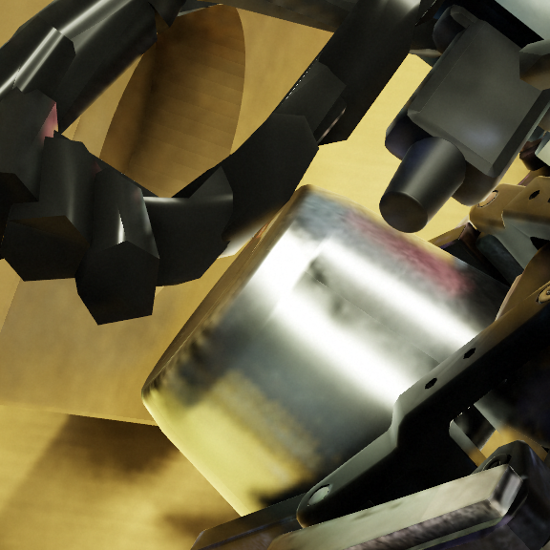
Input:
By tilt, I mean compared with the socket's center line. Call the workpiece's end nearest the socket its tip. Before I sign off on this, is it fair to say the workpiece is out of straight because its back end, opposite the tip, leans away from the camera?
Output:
Yes
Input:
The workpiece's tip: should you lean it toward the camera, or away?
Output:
away
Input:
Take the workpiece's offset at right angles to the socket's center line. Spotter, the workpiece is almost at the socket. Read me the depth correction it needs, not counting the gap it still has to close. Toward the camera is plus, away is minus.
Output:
+15.6 mm
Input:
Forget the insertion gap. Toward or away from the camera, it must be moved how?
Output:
Toward the camera
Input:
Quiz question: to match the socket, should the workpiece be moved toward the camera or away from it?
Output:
Toward it
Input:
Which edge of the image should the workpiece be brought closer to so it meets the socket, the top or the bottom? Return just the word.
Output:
top
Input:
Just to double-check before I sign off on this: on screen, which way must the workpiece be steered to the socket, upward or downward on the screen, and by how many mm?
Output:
Upward, 21.1 mm
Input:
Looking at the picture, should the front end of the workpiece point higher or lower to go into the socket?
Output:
lower
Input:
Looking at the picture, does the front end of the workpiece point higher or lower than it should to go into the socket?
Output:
higher
